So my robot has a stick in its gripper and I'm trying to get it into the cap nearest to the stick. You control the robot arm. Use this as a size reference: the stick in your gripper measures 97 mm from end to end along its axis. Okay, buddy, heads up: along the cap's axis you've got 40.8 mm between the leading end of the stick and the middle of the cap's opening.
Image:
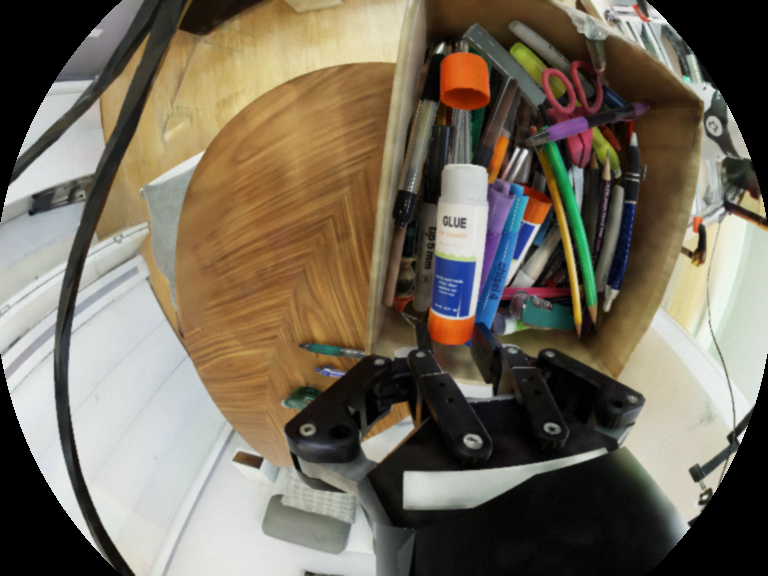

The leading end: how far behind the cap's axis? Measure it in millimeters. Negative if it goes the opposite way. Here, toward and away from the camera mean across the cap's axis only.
0.3
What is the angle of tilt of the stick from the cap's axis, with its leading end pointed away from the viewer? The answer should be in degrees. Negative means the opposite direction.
-8
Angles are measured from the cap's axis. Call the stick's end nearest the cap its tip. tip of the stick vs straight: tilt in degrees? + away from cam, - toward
-8°
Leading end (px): [465, 166]
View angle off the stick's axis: 82°
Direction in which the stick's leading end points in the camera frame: [0.01, -0.95, -0.32]
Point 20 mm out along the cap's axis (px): [465, 130]
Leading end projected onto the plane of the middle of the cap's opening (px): [464, 99]
